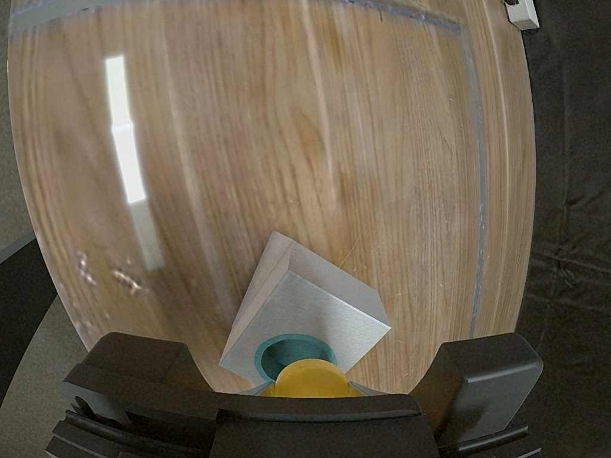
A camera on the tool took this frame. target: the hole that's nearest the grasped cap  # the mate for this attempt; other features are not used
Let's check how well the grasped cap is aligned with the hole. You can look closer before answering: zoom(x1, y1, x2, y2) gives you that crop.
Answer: zoom(220, 230, 420, 430)
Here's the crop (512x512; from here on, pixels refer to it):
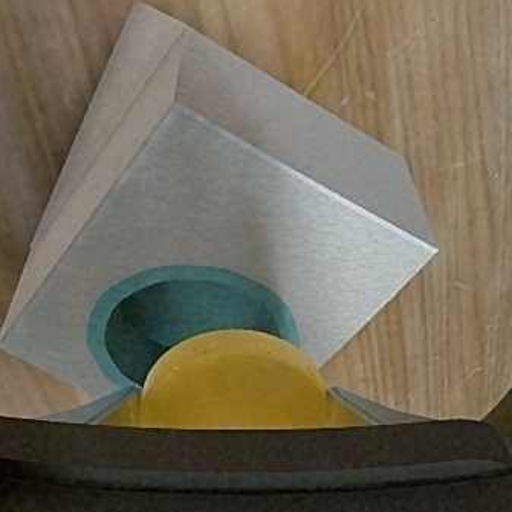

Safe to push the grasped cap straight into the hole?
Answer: Not yet. Tilt the grasped cap's back end 13° further from the camera, pivoting on its leading end. Move the grasped cap 10.0 mm to the left. Then guide it straight in.
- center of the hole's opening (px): (192, 344)
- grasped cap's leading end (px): (234, 404)
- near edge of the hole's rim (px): (193, 278)
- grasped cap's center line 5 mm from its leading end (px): (234, 417)
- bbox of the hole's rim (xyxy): [104, 279, 281, 400]
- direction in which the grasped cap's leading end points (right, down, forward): [0.02, -0.10, 0.99]
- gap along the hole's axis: 18.7 mm
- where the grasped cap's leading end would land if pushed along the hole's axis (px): (234, 346)
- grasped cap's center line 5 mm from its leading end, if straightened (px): (234, 421)
